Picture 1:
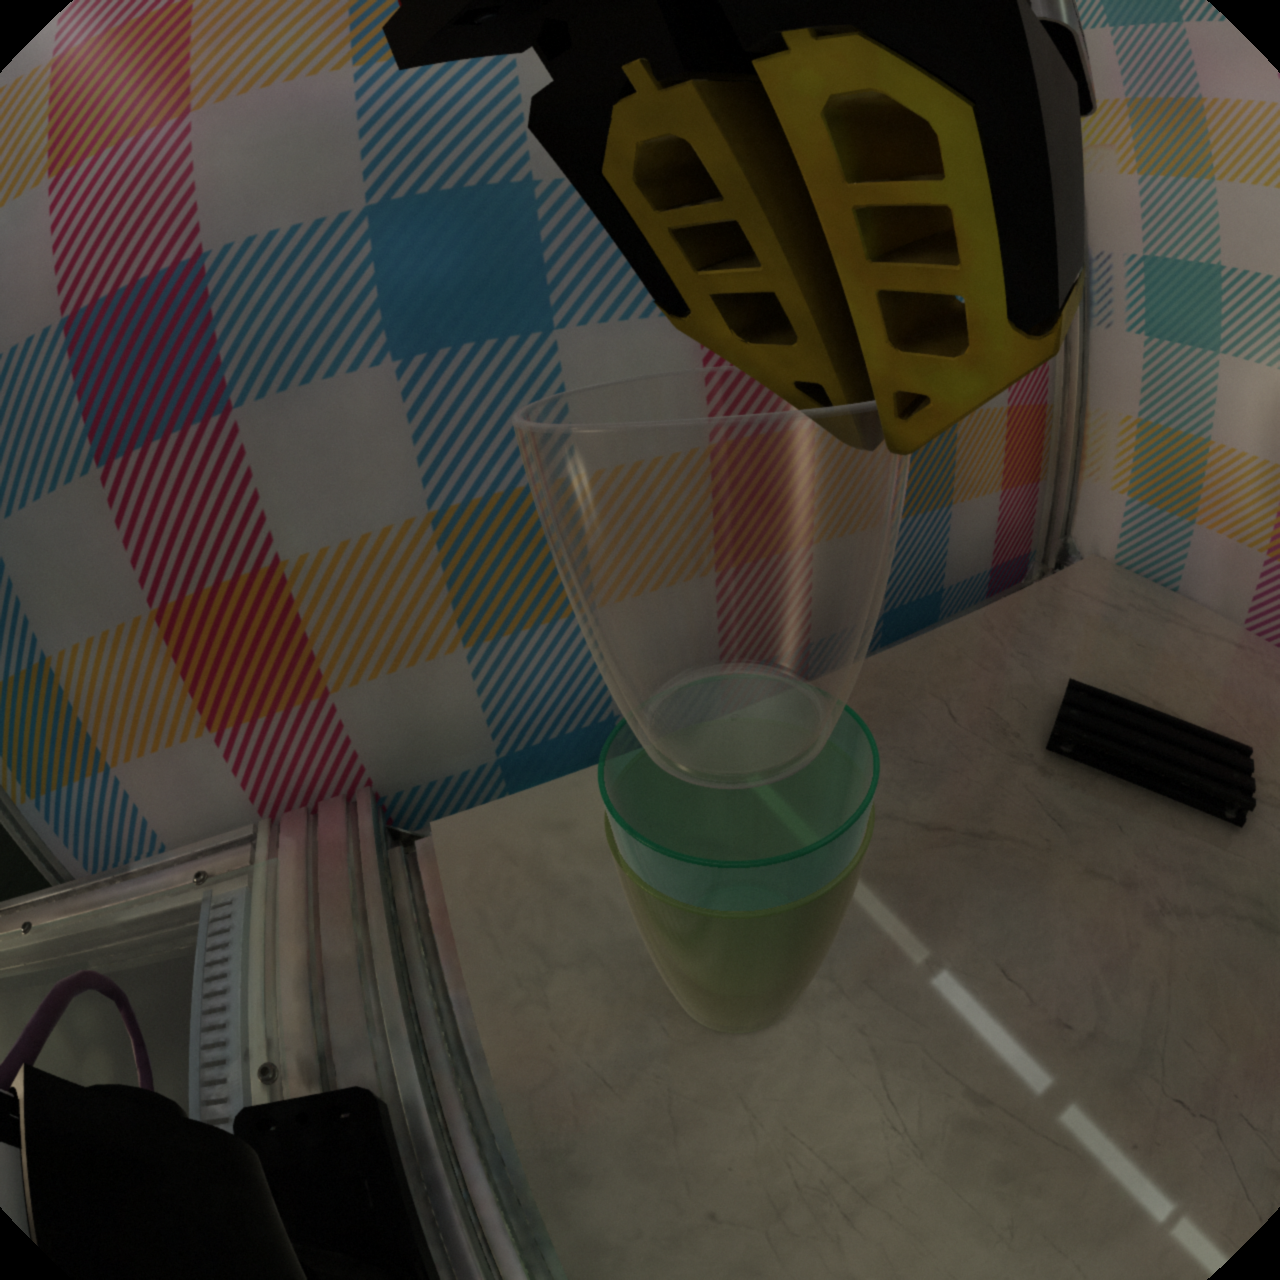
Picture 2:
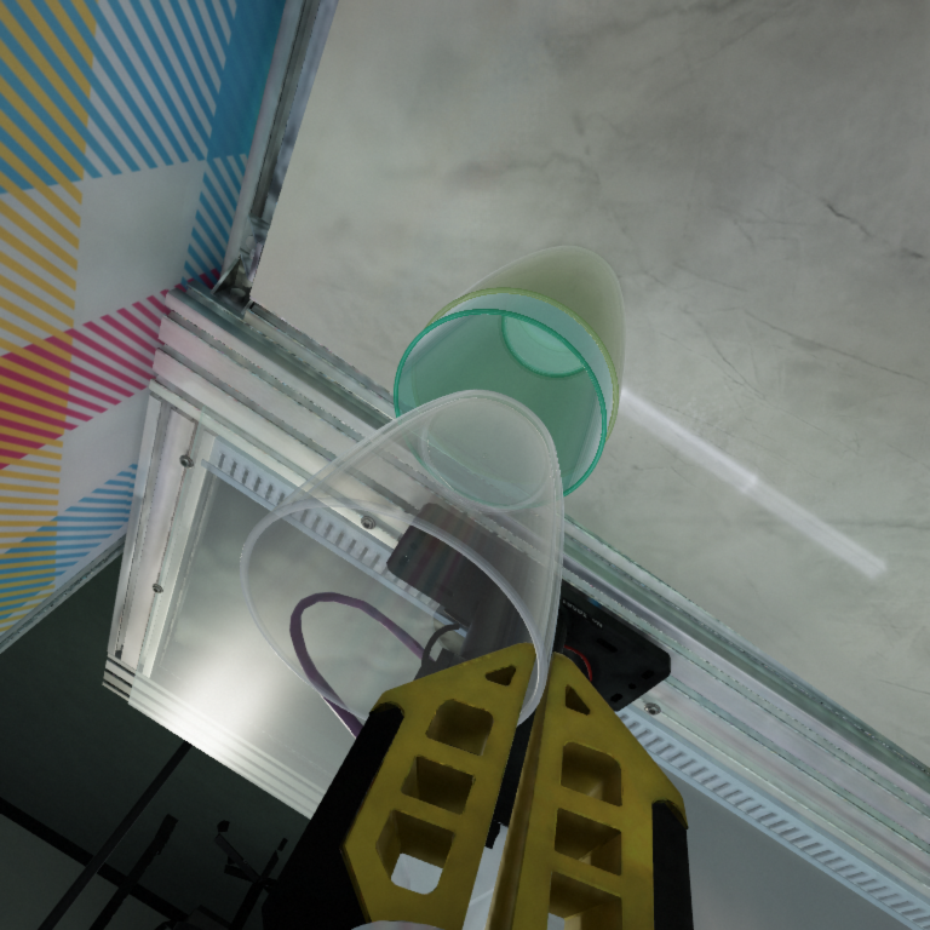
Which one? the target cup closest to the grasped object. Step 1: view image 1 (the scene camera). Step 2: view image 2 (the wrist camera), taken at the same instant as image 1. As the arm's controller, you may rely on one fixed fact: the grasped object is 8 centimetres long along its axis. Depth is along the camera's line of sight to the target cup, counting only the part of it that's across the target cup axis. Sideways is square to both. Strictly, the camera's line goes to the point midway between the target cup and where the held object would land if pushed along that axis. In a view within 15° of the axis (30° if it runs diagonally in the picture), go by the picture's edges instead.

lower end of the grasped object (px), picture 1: [734, 722]
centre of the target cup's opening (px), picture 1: [738, 753]
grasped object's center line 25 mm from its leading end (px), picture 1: [730, 635]
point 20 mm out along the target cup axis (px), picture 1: [736, 694]
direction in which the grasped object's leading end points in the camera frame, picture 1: [0.13, 0.85, 0.51]
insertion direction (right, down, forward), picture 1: [0.12, 0.85, 0.51]
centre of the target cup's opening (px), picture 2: [494, 418]
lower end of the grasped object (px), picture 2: [486, 453]
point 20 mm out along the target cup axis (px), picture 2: [476, 446]
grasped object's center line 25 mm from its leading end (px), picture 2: [462, 496]
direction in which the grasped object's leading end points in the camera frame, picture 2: [0.32, -0.53, 0.78]
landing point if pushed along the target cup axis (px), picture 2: [499, 431]
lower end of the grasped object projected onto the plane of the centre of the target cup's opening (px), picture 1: [736, 767]

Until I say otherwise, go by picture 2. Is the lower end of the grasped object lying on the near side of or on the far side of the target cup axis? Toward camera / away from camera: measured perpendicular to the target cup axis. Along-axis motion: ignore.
far side

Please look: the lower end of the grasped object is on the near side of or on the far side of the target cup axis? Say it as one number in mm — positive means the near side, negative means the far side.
-4
